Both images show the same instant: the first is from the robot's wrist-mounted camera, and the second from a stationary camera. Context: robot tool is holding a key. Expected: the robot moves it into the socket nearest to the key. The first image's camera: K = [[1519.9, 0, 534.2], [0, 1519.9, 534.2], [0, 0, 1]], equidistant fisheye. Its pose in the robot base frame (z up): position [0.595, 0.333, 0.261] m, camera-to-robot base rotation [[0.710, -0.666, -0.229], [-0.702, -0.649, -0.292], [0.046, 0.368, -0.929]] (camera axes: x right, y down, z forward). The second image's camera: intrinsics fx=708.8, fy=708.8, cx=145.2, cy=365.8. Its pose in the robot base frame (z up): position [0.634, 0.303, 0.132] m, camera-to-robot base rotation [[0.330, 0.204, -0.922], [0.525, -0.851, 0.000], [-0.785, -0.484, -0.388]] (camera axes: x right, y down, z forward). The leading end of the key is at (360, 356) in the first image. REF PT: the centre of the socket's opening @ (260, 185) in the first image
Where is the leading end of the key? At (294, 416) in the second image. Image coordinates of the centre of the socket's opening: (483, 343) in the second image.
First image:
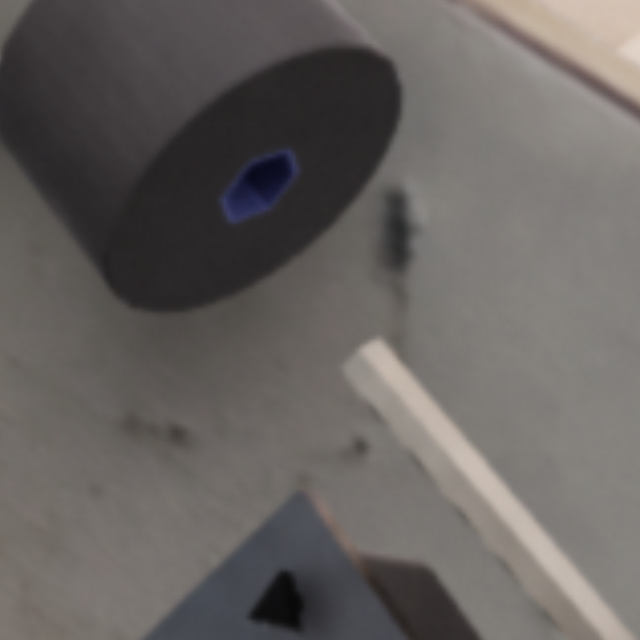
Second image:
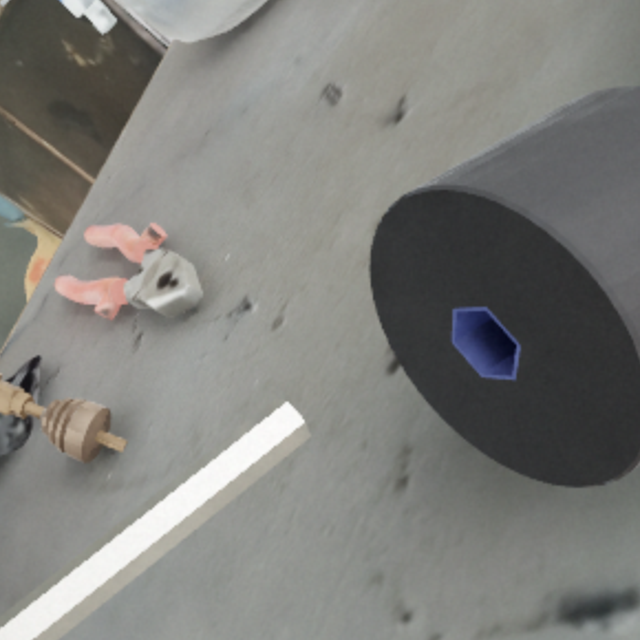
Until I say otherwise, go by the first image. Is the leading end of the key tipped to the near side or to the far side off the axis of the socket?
Near side

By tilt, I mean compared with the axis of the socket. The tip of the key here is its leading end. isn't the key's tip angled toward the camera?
yes

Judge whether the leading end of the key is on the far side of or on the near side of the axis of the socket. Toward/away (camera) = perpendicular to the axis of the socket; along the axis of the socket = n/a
Near side

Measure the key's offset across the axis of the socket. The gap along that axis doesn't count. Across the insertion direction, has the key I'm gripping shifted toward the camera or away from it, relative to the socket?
It has shifted toward the camera.

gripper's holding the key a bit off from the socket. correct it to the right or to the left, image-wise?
to the right

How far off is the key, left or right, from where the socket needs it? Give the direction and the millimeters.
4.4 mm left

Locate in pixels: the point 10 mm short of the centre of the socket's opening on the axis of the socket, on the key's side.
(301, 234)

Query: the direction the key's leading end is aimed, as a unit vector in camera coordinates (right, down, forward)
[-0.65, -0.76, 0.06]

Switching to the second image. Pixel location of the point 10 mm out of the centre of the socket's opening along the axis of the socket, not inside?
(431, 377)

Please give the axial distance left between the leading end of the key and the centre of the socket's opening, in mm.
30.4 mm

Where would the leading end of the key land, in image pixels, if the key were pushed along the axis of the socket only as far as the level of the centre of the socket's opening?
(458, 314)

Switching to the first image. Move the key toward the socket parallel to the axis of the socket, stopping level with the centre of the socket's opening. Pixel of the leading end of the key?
(227, 197)
